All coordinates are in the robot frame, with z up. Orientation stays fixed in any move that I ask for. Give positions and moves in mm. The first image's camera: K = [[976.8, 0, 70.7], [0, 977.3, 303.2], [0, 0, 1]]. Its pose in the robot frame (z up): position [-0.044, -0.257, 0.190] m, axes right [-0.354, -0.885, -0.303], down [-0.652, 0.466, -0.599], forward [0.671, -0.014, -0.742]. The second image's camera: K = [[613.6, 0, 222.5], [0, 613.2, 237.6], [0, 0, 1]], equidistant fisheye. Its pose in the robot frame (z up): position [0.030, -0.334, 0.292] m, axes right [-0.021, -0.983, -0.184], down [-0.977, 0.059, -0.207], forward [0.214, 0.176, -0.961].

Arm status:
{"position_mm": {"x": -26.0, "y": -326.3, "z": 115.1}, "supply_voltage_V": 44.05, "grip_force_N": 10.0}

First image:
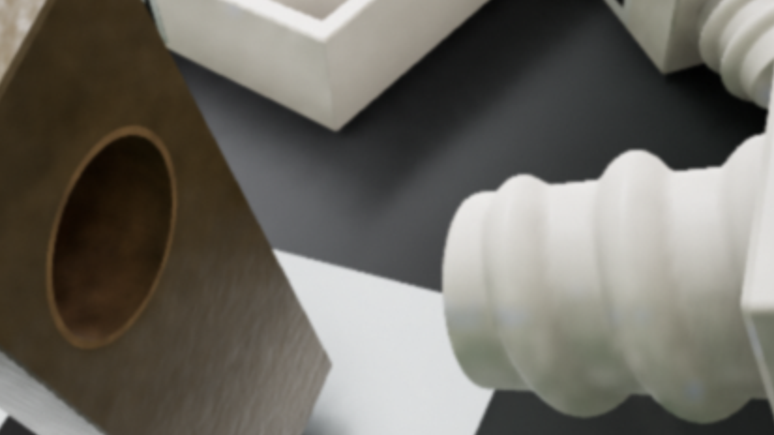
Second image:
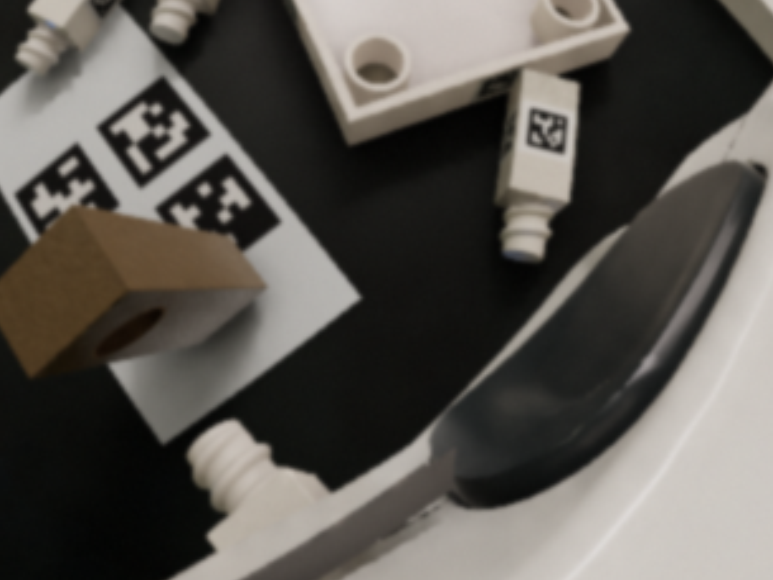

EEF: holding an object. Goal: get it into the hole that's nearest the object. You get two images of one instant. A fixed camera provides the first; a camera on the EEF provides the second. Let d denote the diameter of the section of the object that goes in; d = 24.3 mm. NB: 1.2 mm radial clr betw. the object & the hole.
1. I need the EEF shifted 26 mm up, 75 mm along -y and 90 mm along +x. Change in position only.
{"x": 90.0, "y": -75.0, "z": 26.0}
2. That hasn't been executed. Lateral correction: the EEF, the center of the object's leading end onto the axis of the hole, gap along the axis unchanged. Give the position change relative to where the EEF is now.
{"x": -1.8, "y": 2.6, "z": -4.3}
